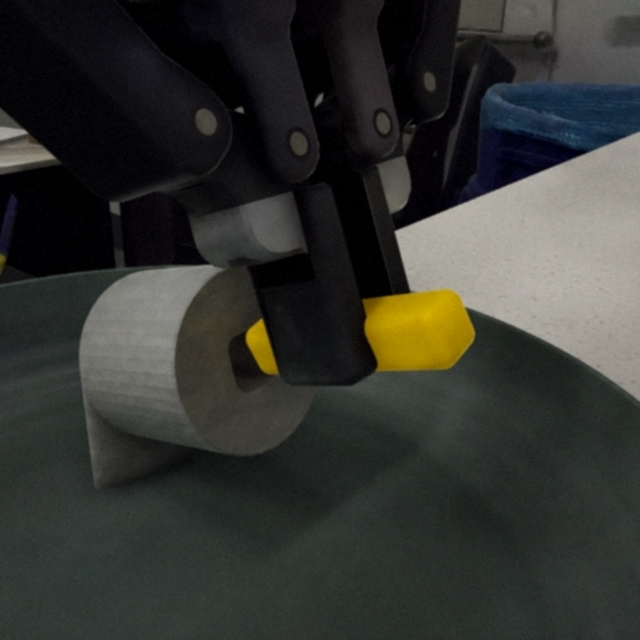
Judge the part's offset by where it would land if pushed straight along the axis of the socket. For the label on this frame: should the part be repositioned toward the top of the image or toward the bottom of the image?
Bottom
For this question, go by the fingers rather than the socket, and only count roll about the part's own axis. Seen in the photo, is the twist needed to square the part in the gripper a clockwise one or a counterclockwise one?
It's a clockwise twist.
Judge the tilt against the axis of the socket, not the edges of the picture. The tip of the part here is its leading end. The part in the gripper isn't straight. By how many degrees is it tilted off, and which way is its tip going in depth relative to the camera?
2°, tip away from the camera
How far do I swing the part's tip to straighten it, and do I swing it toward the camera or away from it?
2°, toward the camera
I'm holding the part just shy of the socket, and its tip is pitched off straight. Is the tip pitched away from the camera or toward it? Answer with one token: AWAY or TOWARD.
AWAY
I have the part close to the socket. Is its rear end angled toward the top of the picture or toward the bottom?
Top
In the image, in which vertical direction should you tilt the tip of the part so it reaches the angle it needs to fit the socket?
Up
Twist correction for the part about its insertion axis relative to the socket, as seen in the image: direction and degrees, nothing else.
clockwise 14°
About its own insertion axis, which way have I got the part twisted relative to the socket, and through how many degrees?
Counterclockwise, through 14 degrees.
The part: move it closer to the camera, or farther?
Farther
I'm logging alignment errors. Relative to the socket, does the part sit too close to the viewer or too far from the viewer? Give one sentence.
It sits too close to the viewer.
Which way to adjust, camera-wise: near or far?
Far.
